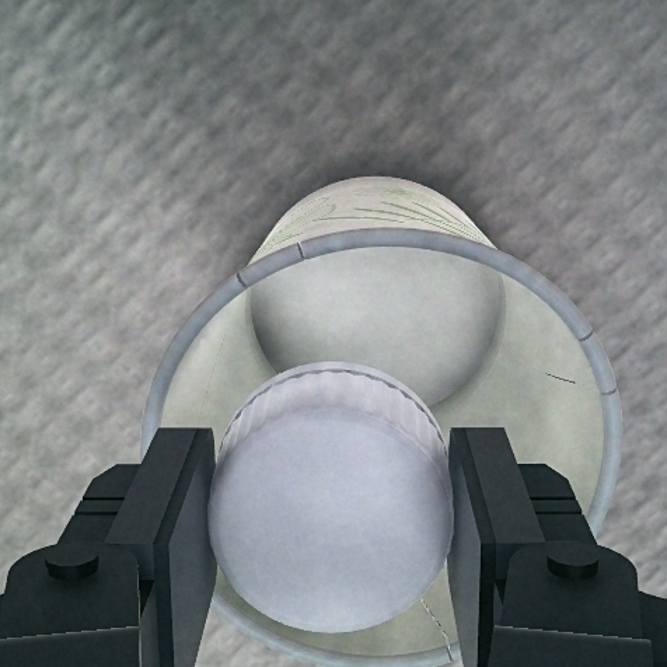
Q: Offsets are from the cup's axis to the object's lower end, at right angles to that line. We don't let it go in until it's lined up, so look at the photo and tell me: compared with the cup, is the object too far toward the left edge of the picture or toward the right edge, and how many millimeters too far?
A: Toward the left edge, 7.6 mm

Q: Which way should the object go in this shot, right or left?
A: It should go right.

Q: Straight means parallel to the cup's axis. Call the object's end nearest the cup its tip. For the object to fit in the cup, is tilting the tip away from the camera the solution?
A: No

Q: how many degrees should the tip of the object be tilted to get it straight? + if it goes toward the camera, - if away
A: +5°

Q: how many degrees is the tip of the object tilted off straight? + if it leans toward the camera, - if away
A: -5°

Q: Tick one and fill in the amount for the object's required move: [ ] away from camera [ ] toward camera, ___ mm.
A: Away from camera, 5.5 mm

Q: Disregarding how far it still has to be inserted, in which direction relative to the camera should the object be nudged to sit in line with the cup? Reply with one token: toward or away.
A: away
